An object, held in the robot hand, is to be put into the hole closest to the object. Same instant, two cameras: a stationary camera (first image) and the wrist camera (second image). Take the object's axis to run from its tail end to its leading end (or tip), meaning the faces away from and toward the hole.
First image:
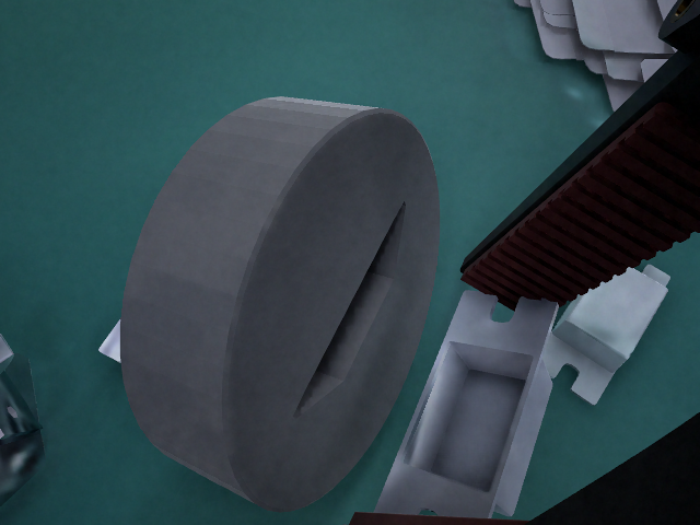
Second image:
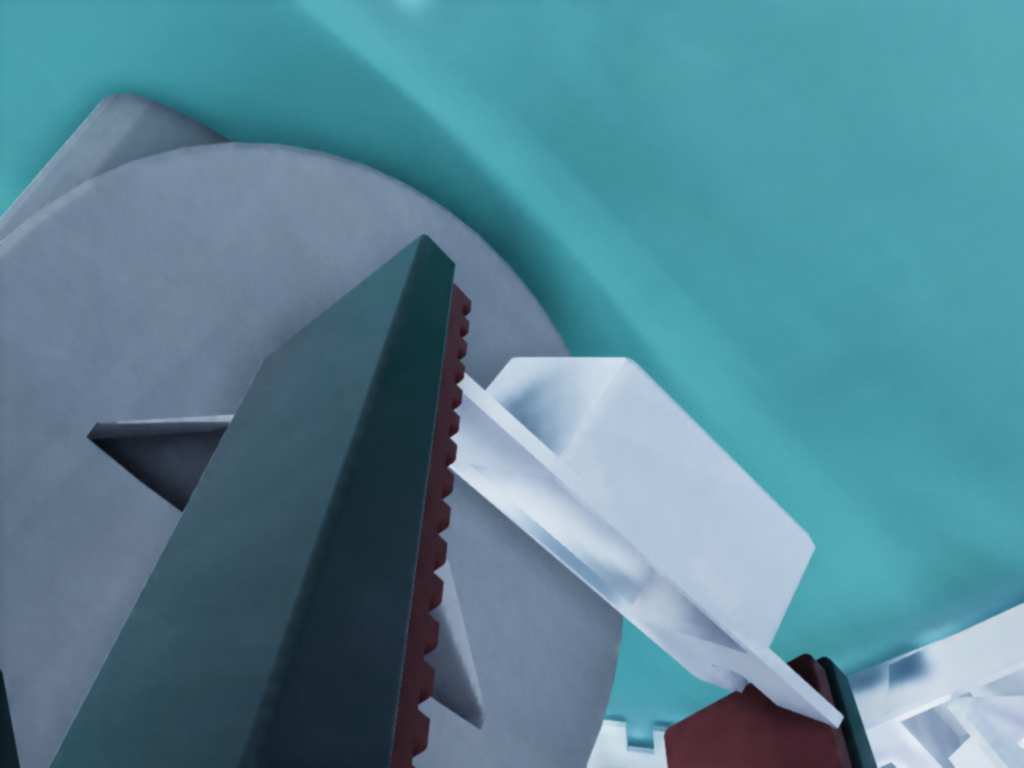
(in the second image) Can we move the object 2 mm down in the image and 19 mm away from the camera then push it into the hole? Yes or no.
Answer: No. That move goes the wrong way. Swing the object's tail end 8° up in the image and 9° away from the camera, pivoting on its leading end. Move the object 2 mm down in the image and 19 mm towards the camera. Then slide it straight in.
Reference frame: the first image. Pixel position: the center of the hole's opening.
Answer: (361, 313)
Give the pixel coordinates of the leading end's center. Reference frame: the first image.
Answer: (430, 408)
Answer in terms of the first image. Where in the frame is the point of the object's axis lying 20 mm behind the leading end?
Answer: (508, 431)
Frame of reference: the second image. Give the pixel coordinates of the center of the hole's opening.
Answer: (331, 543)
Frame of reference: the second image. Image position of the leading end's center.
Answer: (563, 492)
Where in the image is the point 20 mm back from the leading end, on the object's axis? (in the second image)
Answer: (673, 502)
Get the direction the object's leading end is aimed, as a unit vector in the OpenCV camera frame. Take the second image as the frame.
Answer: [-0.53, 0.02, 0.85]
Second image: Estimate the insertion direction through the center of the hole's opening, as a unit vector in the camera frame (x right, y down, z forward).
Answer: [-0.64, 0.18, 0.75]
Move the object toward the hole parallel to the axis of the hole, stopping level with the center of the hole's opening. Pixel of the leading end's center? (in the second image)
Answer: (453, 510)
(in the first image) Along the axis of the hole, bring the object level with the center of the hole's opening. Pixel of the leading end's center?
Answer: (355, 380)
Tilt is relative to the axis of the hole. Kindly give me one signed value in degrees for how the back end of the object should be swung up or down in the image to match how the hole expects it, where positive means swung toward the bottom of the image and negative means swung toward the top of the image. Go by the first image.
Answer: +5°
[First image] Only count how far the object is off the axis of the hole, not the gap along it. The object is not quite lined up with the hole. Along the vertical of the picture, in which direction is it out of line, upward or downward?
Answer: Downward
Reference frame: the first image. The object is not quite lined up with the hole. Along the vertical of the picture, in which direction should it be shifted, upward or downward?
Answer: Upward
